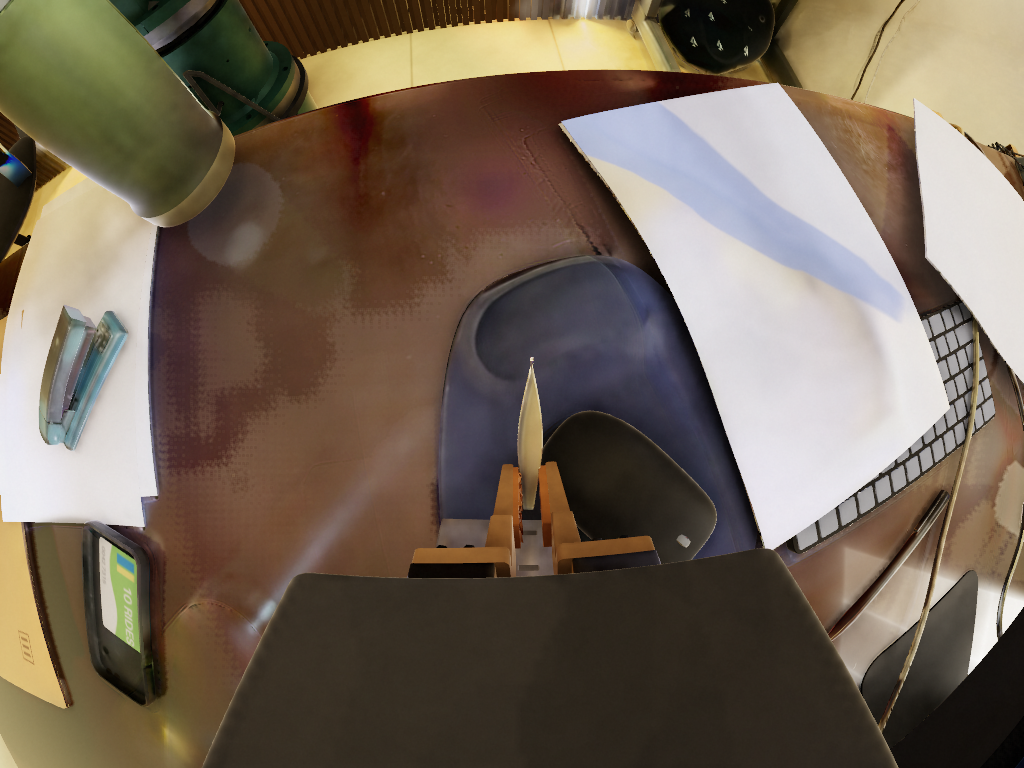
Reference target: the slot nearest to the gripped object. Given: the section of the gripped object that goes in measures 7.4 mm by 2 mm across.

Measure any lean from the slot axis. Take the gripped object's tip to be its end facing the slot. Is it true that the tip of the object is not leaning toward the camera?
Yes
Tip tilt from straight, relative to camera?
5.6° away from the camera.
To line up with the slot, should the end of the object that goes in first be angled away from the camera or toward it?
toward
